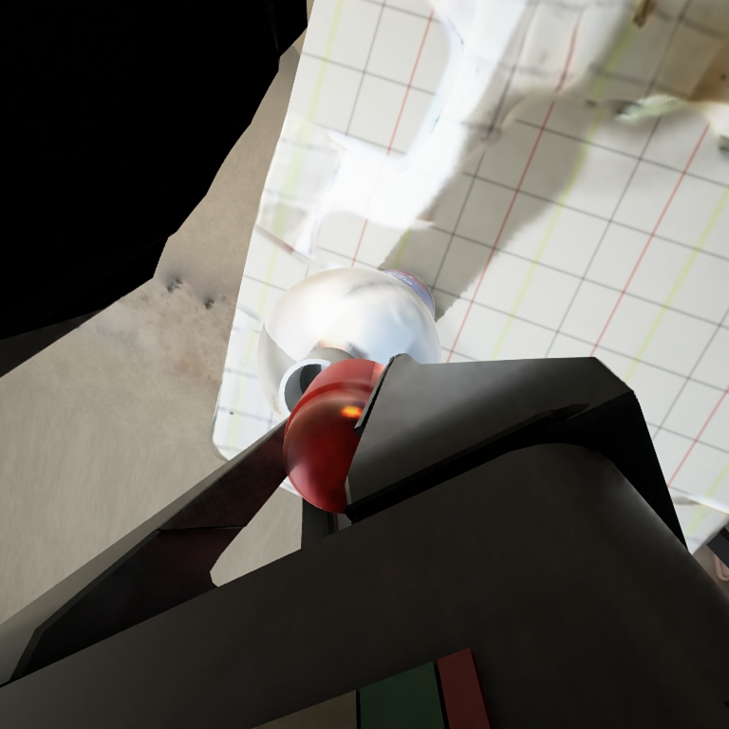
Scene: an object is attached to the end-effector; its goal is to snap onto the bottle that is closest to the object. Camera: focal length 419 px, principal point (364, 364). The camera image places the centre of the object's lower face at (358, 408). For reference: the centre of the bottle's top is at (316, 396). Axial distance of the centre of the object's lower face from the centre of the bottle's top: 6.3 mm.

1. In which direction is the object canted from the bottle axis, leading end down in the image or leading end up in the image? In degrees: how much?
Up, 1 degree
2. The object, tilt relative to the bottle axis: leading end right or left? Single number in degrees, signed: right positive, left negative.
-5
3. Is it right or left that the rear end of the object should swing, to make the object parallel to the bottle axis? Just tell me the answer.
Left
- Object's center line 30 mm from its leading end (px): (343, 462)
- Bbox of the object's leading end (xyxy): [307, 357, 412, 456]
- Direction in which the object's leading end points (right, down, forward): [0.09, -0.26, 0.96]
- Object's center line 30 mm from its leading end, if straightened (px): (331, 459)
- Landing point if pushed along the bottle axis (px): (363, 400)
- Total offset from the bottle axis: 13.4 mm
